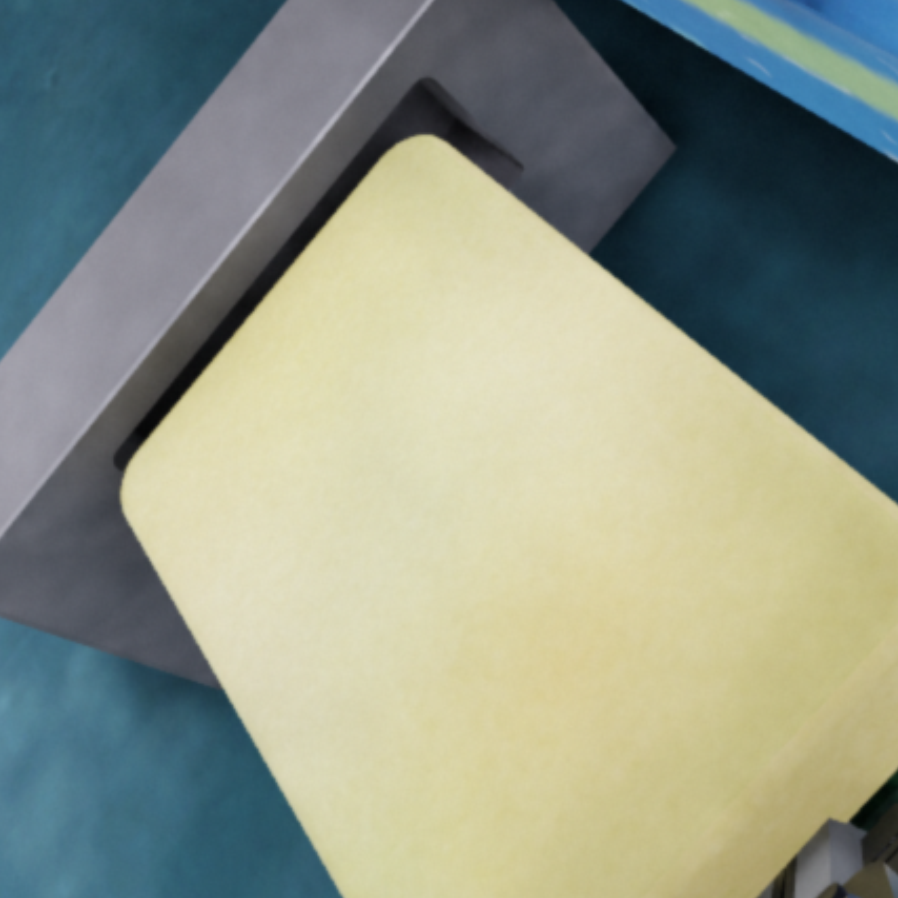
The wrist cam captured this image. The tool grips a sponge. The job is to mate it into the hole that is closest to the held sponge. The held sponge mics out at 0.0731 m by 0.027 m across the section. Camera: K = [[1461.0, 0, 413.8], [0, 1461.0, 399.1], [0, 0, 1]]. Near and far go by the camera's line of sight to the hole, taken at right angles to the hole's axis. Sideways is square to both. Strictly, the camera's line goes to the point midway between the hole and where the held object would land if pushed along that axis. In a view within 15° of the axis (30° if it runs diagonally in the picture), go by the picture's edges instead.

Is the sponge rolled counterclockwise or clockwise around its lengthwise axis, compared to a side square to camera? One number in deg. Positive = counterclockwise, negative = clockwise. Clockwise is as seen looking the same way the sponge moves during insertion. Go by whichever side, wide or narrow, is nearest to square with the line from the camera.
12

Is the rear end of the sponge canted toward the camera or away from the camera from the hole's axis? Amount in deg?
5° toward

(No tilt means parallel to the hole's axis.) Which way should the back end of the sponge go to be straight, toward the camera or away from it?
Away from the camera, by 5°.

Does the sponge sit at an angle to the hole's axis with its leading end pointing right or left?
Right

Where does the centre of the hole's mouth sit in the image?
[323, 311]

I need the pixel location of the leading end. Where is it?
[311, 341]

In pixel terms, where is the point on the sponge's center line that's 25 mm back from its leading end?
[384, 426]

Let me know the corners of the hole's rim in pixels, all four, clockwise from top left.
[425, 69], [526, 168], [233, 523], [106, 464]

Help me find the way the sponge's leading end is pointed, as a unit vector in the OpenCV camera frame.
[-0.47, -0.52, 0.72]

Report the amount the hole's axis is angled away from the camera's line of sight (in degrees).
44

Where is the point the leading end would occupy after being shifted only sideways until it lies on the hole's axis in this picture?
[334, 322]
